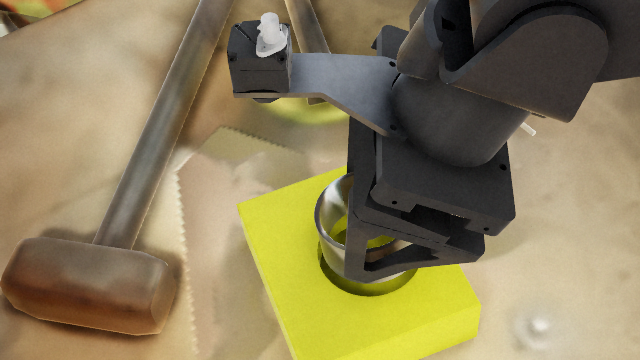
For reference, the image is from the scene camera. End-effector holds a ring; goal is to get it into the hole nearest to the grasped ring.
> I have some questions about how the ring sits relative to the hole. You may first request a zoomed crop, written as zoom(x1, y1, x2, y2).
zoom(240, 130, 470, 360)
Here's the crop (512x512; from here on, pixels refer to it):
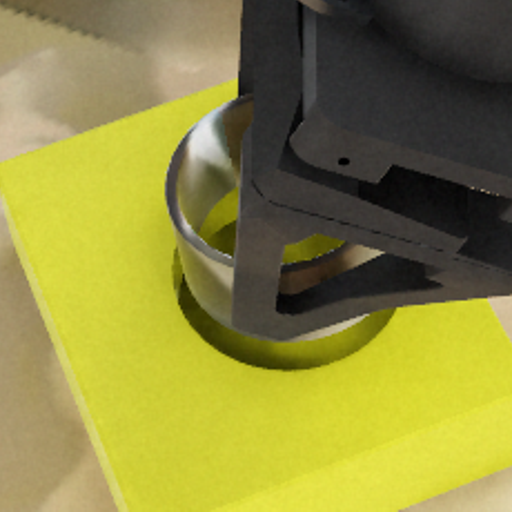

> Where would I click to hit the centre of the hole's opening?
(288, 266)

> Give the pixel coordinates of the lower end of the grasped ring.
(293, 248)

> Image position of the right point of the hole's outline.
(406, 259)

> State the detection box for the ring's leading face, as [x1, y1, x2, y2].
[182, 160, 405, 342]

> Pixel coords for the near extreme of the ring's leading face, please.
(298, 343)

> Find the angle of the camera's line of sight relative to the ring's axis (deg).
36 degrees

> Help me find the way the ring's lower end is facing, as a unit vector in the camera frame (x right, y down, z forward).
[0.15, 0.63, 0.76]

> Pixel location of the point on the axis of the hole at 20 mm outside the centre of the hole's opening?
(285, 224)

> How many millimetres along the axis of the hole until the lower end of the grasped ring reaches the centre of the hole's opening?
4.1 mm

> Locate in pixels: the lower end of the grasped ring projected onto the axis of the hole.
(288, 258)

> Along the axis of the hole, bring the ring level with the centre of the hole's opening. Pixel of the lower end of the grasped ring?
(293, 256)

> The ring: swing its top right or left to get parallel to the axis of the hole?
right

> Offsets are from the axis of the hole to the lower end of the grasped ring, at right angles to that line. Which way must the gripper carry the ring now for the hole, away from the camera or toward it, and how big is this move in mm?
Toward the camera, 2.8 mm.

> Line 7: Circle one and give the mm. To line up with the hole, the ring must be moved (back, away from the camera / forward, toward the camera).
Forward, toward the camera, 2.8 mm

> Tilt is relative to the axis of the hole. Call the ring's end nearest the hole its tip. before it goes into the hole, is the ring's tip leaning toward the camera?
yes

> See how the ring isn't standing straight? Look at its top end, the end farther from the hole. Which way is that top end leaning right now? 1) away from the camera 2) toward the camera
1
